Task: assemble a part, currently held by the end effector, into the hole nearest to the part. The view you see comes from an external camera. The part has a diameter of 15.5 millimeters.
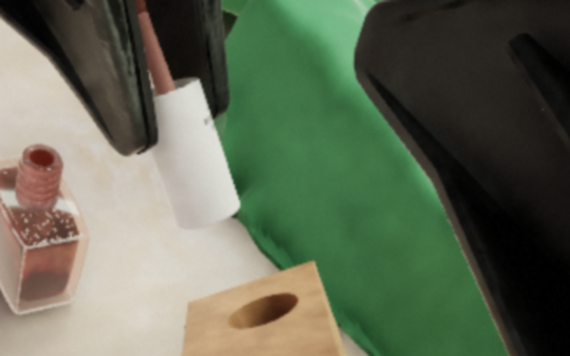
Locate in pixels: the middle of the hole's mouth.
(262, 310)
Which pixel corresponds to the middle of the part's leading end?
(209, 217)
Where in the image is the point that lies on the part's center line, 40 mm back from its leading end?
(151, 50)
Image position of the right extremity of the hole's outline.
(297, 297)
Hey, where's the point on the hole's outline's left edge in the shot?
(227, 323)
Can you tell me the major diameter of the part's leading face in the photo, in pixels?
67 px
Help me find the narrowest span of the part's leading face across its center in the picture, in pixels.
19 px
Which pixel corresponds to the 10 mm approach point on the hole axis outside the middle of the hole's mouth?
(248, 272)
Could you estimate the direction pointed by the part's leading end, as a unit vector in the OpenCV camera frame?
[0.31, 0.90, 0.31]
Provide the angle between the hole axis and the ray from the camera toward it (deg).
70°
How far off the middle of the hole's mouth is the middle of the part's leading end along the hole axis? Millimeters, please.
24.8 mm
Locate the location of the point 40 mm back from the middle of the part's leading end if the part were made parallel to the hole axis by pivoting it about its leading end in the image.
(146, 51)
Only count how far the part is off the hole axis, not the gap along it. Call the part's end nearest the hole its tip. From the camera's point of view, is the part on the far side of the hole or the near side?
The far side
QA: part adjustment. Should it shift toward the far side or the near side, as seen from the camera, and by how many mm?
Near side, 3.3 mm
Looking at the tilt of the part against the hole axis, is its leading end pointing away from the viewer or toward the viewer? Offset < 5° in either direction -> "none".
none
